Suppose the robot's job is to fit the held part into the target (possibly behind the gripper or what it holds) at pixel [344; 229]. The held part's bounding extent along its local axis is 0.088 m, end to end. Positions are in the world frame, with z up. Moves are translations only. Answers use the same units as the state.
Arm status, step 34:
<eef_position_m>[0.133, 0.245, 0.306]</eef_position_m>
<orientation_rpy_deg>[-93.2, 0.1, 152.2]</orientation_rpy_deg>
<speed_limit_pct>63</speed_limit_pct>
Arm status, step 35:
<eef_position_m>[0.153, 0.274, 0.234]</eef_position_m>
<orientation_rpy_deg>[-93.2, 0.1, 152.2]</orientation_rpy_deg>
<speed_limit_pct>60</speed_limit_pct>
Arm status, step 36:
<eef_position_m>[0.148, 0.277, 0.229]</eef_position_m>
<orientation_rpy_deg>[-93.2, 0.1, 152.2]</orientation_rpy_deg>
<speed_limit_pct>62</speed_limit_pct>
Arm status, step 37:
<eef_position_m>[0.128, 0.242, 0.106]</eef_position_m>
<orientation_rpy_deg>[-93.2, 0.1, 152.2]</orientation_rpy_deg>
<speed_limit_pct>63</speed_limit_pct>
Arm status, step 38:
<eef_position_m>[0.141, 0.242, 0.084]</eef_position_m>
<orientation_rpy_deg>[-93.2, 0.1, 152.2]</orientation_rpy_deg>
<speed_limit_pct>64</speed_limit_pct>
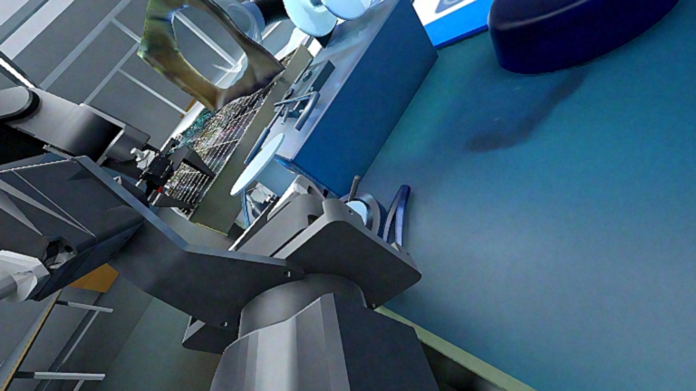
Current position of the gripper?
[0.141, 0.242, 0.084]

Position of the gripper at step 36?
[0.148, 0.277, 0.229]

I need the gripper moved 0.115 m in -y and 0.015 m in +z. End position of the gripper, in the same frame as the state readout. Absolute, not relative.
[0.141, 0.127, 0.099]
